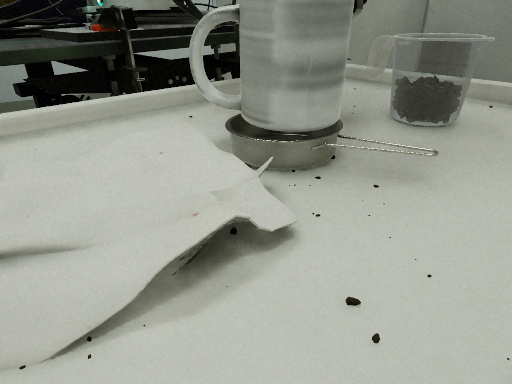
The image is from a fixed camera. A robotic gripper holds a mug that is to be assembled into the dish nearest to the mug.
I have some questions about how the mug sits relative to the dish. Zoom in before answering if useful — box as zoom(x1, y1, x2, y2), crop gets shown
zoom(170, 0, 390, 220)
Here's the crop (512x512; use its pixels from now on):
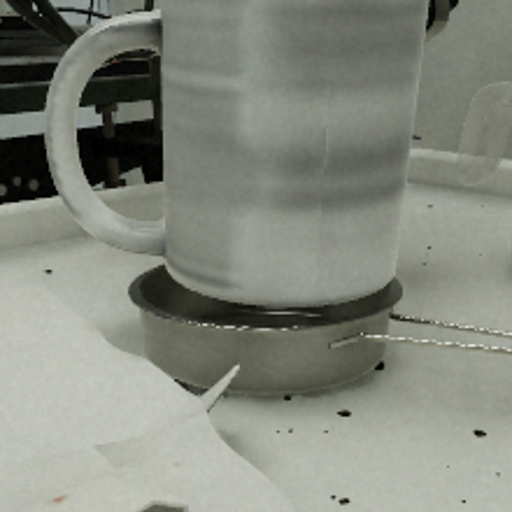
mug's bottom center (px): (279, 267)
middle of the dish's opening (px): (264, 283)
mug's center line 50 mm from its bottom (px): (286, 120)
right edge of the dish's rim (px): (390, 283)
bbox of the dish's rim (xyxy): [139, 252, 390, 323]
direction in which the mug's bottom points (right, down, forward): [0.00, 0.86, 0.51]
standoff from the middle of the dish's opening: 5.7 mm
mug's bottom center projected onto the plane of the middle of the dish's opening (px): (278, 282)
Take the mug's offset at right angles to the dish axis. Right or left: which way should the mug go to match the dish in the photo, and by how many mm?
Left, 5.3 mm
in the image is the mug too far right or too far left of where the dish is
too far right
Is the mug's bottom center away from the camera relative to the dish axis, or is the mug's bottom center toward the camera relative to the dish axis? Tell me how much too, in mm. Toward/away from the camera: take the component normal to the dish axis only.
Can't tell exactly from this view: somewhere between 2.0 mm toward and 11.0 mm away. I'd look again from closer, or from another side.
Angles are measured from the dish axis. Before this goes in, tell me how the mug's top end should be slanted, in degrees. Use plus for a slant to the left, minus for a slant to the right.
+1.6°
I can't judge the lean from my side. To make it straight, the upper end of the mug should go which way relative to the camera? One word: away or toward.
away
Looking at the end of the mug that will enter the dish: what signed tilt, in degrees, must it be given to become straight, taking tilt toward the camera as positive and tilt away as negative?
3.7°
